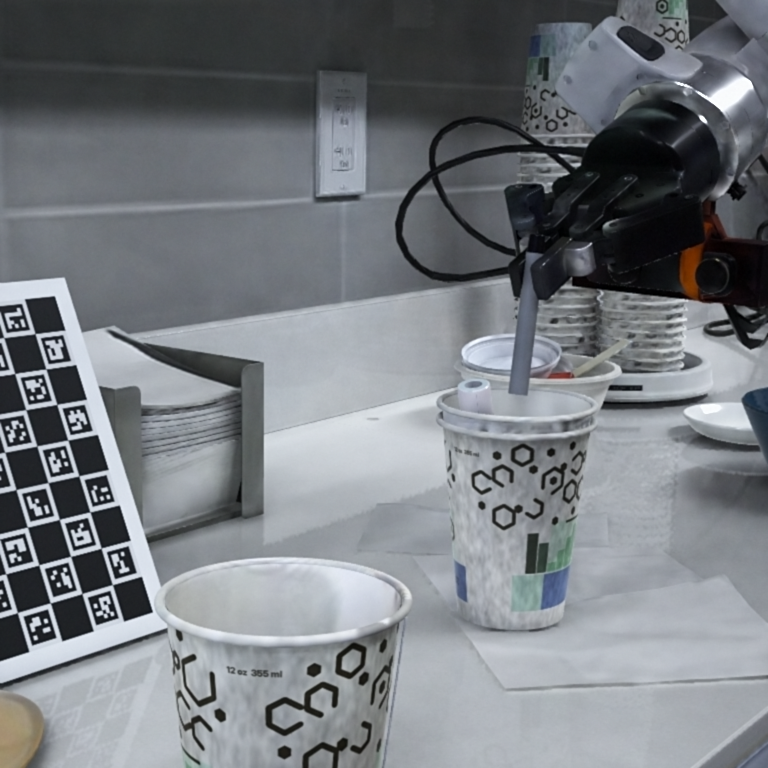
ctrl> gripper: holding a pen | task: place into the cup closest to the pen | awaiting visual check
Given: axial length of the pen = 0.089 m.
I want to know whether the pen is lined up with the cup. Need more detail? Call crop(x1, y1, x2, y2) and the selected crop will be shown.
crop(350, 240, 610, 500)
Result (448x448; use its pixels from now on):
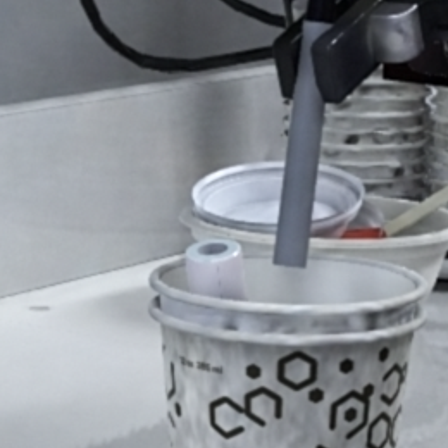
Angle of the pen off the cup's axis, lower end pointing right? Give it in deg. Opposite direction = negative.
-5
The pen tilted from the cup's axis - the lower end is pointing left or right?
left
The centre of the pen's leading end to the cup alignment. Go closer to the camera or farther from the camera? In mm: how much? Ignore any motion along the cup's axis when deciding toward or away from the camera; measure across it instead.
Unclear from this view: probably between 10.0 mm closer and 3.0 mm farther. I'd look again from closer, or from another side.
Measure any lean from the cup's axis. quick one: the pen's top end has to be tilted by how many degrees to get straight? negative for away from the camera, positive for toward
+7°
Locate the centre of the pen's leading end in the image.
x=289, y=265
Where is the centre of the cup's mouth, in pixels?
x=287, y=278
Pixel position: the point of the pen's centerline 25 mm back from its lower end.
x=298, y=188
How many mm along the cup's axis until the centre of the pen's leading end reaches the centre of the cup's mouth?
4.3 mm
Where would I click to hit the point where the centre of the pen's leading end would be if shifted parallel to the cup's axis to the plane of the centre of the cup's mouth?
x=288, y=278
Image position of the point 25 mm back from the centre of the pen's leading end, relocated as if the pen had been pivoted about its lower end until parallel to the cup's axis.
x=291, y=189
